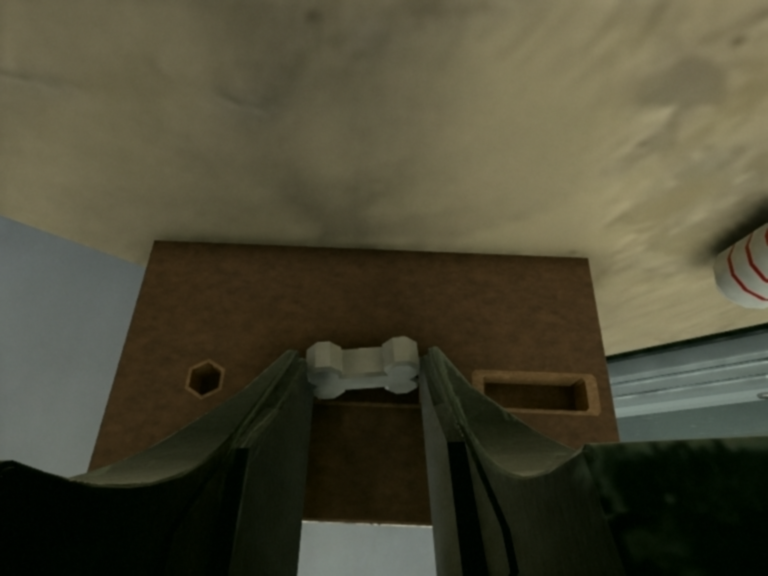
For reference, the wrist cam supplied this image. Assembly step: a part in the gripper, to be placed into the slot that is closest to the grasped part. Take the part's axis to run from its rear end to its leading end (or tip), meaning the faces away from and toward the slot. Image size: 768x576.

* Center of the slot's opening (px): (370, 385)
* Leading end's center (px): (364, 382)
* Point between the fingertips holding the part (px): (361, 348)
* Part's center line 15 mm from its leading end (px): (362, 356)
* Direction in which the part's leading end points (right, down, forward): [0.02, 0.66, 0.75]
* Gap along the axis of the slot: 5.2 mm
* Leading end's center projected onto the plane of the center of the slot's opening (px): (364, 387)
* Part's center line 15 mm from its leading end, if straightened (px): (363, 368)

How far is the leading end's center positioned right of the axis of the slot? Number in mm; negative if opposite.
-1.7

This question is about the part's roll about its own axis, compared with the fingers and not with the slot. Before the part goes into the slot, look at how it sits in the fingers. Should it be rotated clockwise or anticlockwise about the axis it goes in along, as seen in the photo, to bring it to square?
It should be rotated clockwise.

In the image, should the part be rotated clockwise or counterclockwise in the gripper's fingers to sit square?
clockwise

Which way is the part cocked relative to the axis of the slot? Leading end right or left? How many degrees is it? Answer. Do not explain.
Right, 1.1 degrees

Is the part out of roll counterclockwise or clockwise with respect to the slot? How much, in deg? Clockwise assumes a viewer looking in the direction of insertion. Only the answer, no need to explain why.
Counterclockwise, 6.3 degrees

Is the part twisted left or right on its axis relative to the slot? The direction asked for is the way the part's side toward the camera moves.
Right

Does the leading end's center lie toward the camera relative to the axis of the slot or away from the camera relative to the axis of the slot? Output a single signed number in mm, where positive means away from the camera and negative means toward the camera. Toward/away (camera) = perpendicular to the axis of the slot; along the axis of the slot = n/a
-0.6

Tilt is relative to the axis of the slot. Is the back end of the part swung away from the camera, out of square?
Yes

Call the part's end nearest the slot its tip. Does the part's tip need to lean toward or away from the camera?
It needs to lean away from the camera.
